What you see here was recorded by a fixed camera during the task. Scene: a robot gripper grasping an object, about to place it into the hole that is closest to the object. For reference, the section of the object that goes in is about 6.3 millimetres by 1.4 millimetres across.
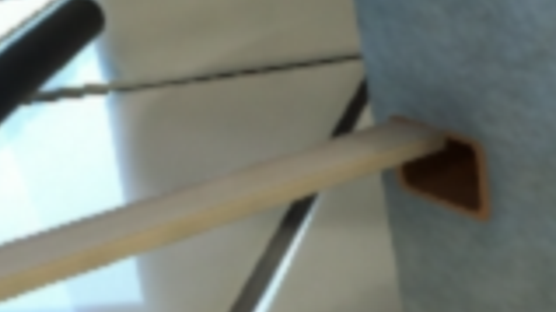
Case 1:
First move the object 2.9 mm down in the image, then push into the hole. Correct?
No. Tilt the object's back end 4 deg down in the image and 9 deg away from the camera, pivoting on its leading end. Then make that move, and guide it straight in.
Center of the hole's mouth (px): (437, 167)
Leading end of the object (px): (417, 134)
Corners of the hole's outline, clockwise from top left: (395, 121), (476, 146), (482, 215), (404, 185)
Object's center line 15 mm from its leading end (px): (259, 186)
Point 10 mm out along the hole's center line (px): (331, 215)
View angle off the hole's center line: 58 deg
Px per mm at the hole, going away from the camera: 7.0
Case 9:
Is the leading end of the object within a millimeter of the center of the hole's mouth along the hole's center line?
Yes
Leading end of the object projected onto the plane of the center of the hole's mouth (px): (422, 131)
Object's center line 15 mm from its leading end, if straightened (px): (251, 205)
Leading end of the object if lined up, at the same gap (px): (432, 169)
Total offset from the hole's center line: 2.9 mm
